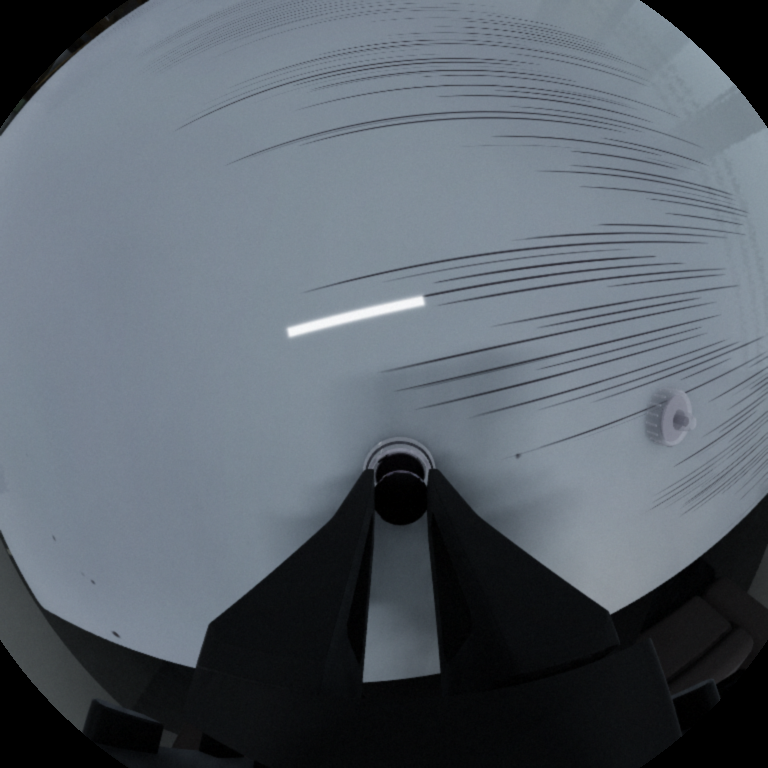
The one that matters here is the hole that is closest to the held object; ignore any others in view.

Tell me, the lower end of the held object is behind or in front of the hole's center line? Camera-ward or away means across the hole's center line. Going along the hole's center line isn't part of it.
behind
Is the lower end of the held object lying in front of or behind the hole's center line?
behind
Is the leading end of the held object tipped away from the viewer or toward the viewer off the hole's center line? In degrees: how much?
12° away
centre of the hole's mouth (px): (399, 478)
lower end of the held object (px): (400, 497)
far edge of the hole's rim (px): (402, 504)
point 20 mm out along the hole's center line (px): (402, 502)
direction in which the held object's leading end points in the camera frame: [0.02, 0.10, 0.99]
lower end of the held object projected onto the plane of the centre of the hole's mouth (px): (399, 484)
